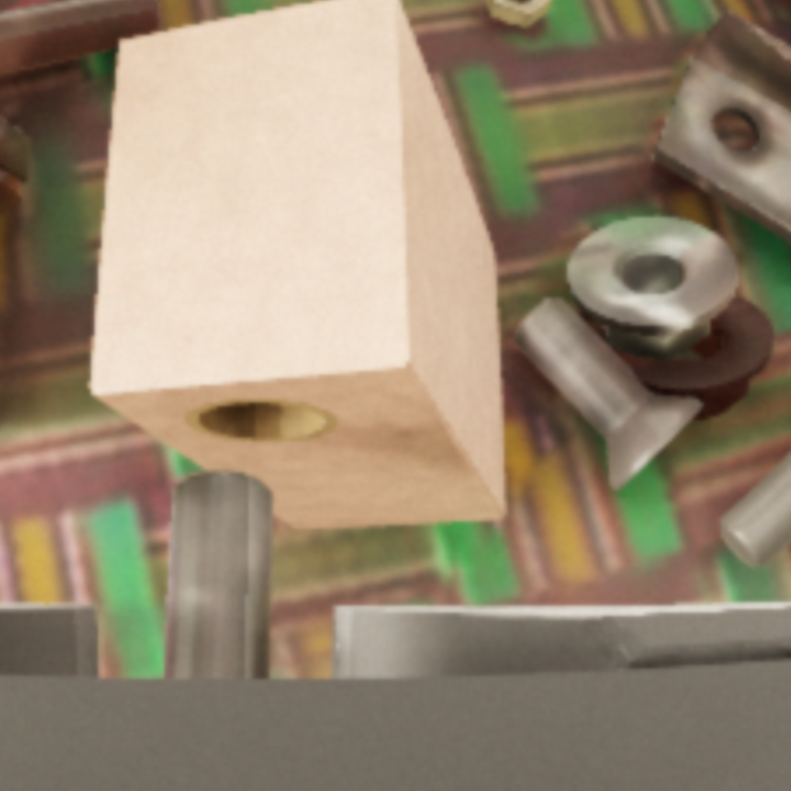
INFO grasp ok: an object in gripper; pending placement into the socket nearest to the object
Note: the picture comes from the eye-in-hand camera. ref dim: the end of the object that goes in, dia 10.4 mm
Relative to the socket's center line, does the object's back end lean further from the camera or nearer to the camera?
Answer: nearer
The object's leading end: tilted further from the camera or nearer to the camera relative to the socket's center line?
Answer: further
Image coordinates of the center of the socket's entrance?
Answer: (261, 421)
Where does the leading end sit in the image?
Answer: (223, 482)
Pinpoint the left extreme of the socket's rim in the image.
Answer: (197, 419)
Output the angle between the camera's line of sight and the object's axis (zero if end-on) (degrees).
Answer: 72
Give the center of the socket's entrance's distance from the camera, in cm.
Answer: 12.0 cm
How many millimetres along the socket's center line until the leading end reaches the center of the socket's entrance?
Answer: 7 mm
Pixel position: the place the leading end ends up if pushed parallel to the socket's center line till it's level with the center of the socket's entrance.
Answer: (225, 419)
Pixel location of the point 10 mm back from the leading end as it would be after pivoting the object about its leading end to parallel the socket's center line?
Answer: (219, 579)
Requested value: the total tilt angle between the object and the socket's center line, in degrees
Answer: 4
